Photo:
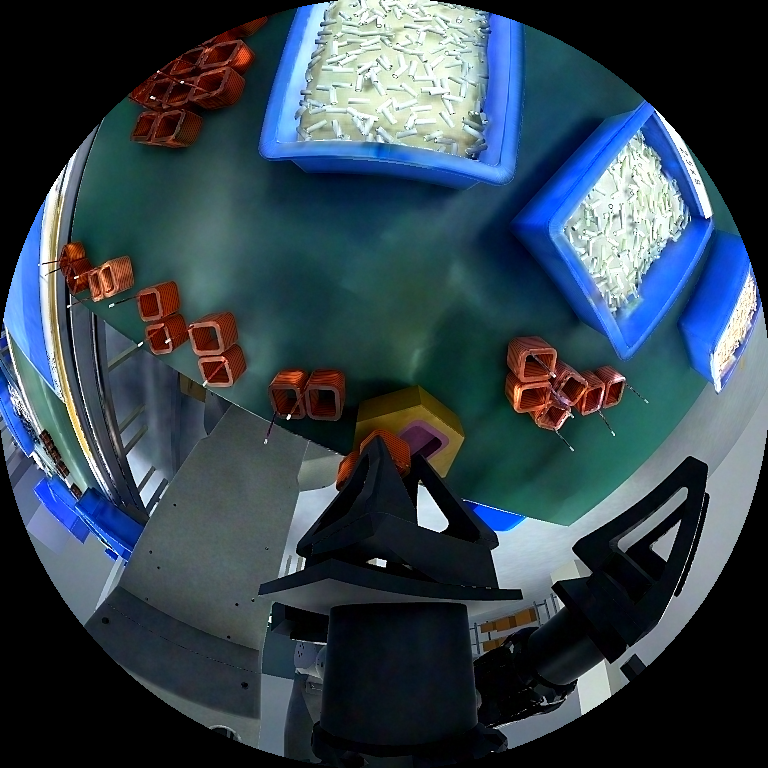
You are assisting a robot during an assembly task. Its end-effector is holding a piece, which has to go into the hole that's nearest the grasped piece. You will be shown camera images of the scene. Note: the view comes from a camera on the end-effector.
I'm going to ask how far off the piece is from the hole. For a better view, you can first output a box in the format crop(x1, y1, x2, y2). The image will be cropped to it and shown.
crop(290, 330, 500, 540)
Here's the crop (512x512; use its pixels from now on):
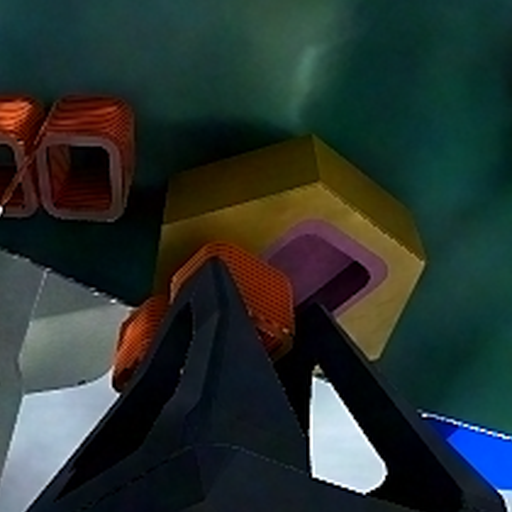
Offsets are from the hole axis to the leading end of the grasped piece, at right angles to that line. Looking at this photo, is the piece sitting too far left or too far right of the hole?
It's sitting too far left.
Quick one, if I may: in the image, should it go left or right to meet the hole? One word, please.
right
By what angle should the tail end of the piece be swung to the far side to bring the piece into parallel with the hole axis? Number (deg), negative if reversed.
0
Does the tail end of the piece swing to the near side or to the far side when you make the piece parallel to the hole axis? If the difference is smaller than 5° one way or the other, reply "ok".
ok
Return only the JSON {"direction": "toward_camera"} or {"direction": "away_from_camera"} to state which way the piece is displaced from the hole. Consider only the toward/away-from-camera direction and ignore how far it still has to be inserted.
{"direction": "toward_camera"}
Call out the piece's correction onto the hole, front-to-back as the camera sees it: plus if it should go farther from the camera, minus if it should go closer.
+5.3 mm
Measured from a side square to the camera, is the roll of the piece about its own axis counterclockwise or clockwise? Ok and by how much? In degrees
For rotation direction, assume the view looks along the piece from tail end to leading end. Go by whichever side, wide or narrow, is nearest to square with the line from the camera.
Clockwise, 36°
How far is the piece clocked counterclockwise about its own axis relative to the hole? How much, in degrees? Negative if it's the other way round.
1
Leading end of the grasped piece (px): (202, 308)
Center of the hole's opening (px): (282, 302)
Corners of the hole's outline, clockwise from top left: (189, 324), (306, 226), (379, 276), (261, 363)
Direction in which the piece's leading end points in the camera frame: [0.00, -0.52, 0.86]
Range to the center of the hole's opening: 20.5 cm
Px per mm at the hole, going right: 3.2
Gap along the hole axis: 7.7 mm
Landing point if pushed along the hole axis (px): (203, 290)
